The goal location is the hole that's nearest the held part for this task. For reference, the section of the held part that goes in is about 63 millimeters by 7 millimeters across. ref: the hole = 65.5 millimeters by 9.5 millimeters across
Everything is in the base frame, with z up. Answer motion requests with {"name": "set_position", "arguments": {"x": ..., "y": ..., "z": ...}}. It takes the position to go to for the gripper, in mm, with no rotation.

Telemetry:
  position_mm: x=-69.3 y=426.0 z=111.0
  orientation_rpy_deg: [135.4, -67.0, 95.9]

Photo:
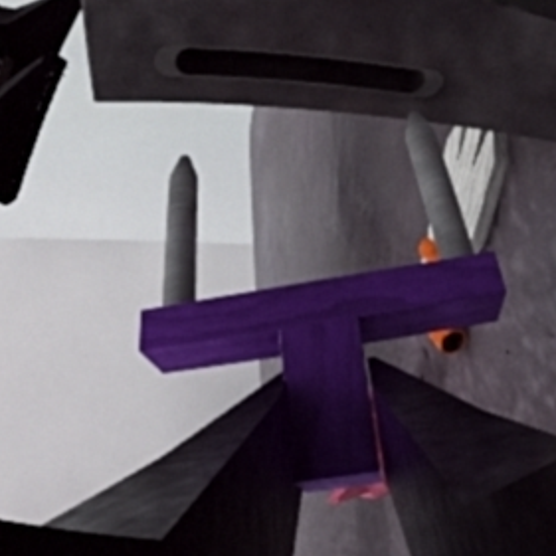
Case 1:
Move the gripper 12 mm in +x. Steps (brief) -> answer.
Now at x=-69.3 y=426.0 z=111.0
Move by x=12.0 y=0.0 z=0.0
x: -69.3 + 12.0 = -57.3
y: 426.0 + 0.0 = 426.0
z: 111.0 + 0.0 = 111.0
Answer: {"name": "set_position", "arguments": {"x": -57.3, "y": 426.0, "z": 111.0}}
